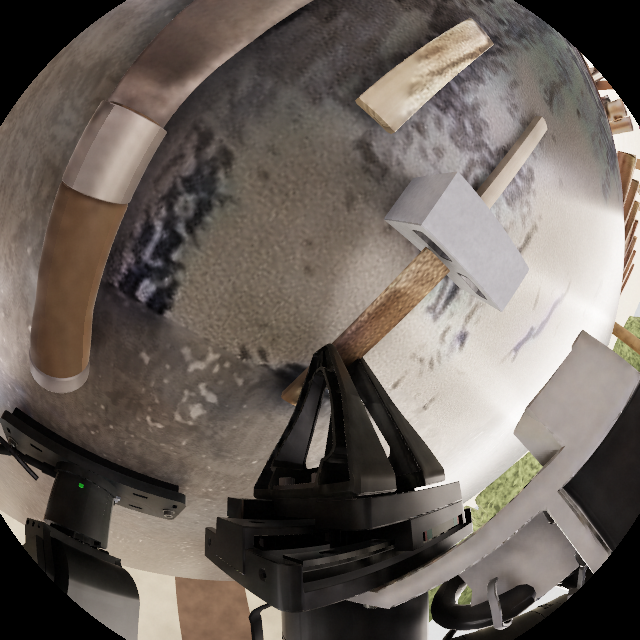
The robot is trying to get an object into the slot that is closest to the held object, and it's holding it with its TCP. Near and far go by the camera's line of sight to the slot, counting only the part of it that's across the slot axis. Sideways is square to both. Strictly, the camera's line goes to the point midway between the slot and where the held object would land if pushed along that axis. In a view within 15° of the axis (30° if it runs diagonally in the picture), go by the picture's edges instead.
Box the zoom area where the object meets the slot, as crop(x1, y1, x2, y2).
crop(340, 190, 500, 350)
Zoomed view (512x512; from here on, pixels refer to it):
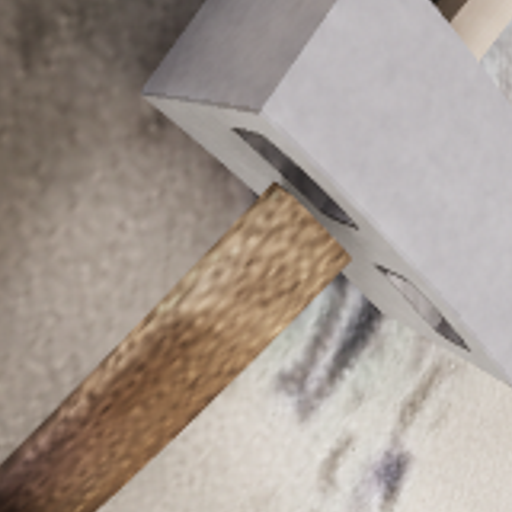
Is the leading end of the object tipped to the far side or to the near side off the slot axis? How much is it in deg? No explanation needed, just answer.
Near side, 9 degrees
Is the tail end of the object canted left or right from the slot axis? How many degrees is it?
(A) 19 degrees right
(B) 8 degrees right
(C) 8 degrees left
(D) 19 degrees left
C
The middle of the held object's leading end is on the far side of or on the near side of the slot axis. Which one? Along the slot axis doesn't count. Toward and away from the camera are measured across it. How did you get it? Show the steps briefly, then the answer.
Leading end at (315, 220), slot at (298, 178)
Gap along the axis ≈ 2.3 mm
Pushed straight in, it lands at (324, 207)
Its miss has a component of 6.9 px to the far side
Scale that way ≈ 1.51 px/mm
Offset = 6.9 / 1.51 = 4.6 mm
So: Far side
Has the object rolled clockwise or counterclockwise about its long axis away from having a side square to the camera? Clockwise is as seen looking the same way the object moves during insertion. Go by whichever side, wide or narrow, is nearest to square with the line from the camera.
Clockwise
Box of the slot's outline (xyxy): [241, 133, 350, 223]
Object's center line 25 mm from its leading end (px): (193, 347)
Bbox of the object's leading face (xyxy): [275, 180, 353, 258]
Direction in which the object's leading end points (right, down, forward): [0.60, -0.67, -0.45]
